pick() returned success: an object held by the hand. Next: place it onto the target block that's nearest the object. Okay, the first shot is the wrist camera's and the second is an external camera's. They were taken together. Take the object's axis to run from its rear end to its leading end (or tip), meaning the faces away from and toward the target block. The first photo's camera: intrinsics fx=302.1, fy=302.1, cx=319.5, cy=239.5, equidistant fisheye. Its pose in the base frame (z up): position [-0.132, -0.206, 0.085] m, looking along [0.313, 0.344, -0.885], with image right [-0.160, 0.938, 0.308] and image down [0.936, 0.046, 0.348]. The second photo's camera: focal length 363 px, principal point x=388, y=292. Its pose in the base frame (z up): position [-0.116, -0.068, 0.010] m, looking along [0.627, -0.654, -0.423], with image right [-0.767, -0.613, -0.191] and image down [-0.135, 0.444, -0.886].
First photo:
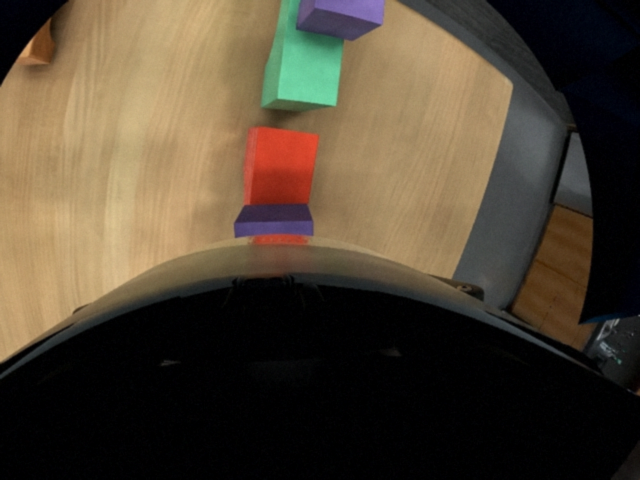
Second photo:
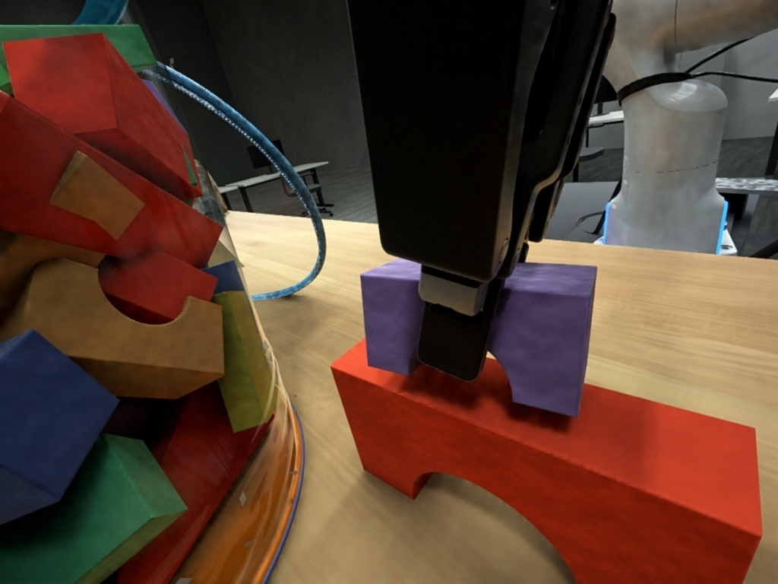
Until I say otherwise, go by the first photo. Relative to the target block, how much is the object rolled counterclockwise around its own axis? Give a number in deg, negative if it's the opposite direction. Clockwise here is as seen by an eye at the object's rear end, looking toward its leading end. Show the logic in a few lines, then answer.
Across its leading end, its midline runs from x=247, y=264 to x=307, y=262
Matched to the target block, that would run from x=247, y=260 to x=307, y=266
So it's rolled about 9° counterclockwise
Answer: 9
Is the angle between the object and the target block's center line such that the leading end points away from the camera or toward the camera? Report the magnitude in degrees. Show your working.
Leading end at x=277, y=263
10 mm back along its center line: x=277, y=270
If it were straight, that would be at x=280, y=270
The difference has a component of 1.5 px toward the camera
At about 1.51 px/mm, that's 1.5 / 1.51 = 1.0 mm
Its rear end leans asin(1.0 / 10) = 6° that way, so its leading end points away from the camera
Answer: 6 deg away
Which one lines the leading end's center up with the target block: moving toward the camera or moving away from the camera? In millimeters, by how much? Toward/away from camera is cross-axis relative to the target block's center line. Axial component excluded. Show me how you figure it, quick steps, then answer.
The first photo: leading end at x=277, y=263, target block at x=274, y=249
The second photo: leading end at x=473, y=365, target block at x=489, y=388
Let g be the gap along the axis, d the offset away from the first photo's camera, and s the offset to the right in the first photo
s ≈ -1.7 mm
In the first photo it looks 8.9 mm out along the axis: 0.41 g + 0.91 d + 0.01 s = 8.9
In the second photo it looks 8.9 mm out along the axis: 0.75 g - 0.66 s = 8.9
Solving: g = 10.4 mm, d = 5.1 mm
Answer: 5.1 mm toward
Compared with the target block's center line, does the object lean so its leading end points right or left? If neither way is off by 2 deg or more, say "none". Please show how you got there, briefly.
Leading end at x=277, y=263
10 mm back along its center line: x=277, y=270
If it were straight, that would be at x=280, y=270
The difference has a component of 3.0 px left
At about 1.71 px/mm, that's 3.0 / 1.71 = 1.8 mm
Its rear end leans asin(1.8 / 10) = 10° that way, so its leading end points right
Answer: right
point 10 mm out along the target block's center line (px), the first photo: x=277, y=255
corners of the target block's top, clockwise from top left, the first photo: x=258, y=125, x=320, y=134, x=288, y=340, x=239, y=342
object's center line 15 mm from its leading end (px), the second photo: x=474, y=328
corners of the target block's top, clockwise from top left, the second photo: x=328, y=366, x=377, y=327, x=756, y=426, x=765, y=540
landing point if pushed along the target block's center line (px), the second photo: x=476, y=386
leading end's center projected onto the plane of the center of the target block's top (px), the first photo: x=274, y=256
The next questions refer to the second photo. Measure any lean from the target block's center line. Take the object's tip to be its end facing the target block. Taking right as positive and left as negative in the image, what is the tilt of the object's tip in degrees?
-6°
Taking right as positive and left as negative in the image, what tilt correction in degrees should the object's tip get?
6°
